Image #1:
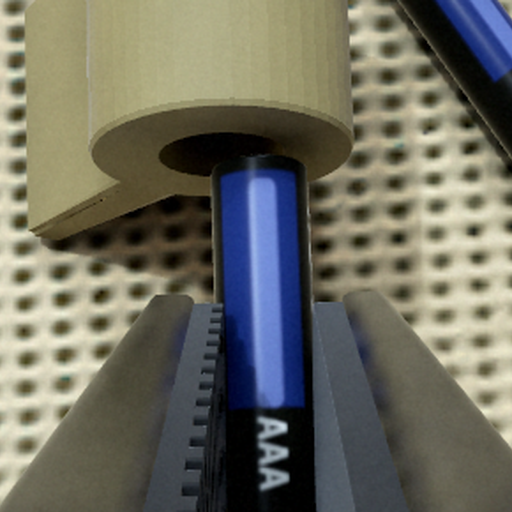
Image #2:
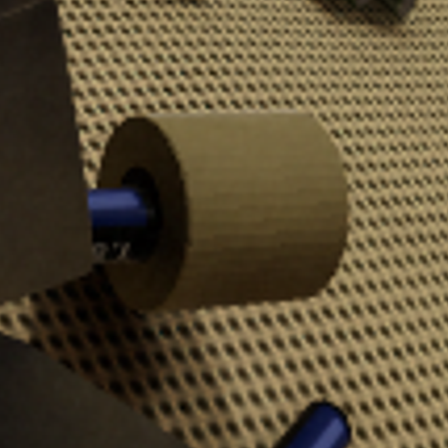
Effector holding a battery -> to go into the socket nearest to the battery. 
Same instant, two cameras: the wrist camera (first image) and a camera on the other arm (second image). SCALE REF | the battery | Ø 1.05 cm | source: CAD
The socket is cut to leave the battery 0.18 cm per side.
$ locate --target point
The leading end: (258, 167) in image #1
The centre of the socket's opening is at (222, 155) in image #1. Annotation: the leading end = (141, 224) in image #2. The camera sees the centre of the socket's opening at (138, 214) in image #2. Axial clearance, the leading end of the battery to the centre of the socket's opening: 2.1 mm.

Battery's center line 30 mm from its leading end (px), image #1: (269, 440)
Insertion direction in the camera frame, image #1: [-0.03, -0.99, 0.10]
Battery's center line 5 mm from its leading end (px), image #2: (114, 225)
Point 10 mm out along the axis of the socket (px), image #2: (84, 216)
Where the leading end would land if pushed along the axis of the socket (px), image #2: (152, 223)
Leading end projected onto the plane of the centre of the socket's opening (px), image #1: (258, 148)

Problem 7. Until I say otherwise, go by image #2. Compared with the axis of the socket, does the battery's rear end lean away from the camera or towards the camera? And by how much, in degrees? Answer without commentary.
Towards, 0.5 deg

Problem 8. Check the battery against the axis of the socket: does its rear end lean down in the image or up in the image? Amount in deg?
Up, 0.4 deg

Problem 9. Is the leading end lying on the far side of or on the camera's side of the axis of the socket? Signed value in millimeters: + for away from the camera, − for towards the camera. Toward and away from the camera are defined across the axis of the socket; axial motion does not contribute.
-4
